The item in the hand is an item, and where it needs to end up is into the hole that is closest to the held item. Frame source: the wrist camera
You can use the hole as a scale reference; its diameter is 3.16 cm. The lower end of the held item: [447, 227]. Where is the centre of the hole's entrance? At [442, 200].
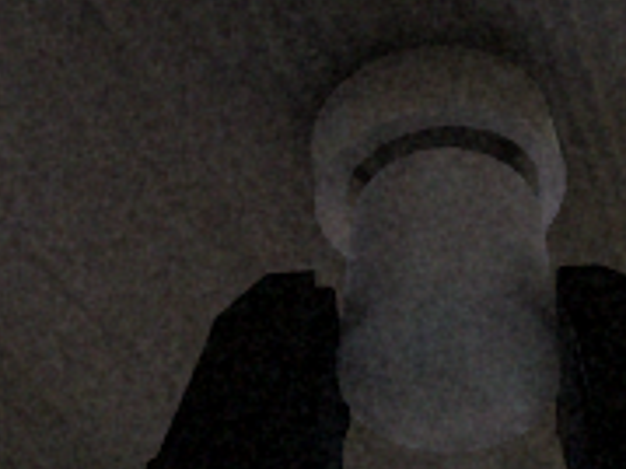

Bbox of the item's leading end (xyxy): [351, 146, 542, 301]
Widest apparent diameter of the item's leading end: 191 px
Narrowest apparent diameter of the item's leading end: 154 px
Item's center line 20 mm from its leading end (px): [448, 319]
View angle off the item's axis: 37°
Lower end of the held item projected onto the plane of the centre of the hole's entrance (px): [439, 180]
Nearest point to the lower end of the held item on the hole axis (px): [450, 246]

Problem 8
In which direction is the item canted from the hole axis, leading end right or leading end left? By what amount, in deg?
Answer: 5° right

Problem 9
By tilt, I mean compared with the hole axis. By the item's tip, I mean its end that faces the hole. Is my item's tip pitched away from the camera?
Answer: Yes.

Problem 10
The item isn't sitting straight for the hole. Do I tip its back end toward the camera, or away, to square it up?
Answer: Away

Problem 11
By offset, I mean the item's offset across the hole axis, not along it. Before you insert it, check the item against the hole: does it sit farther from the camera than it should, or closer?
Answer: Closer
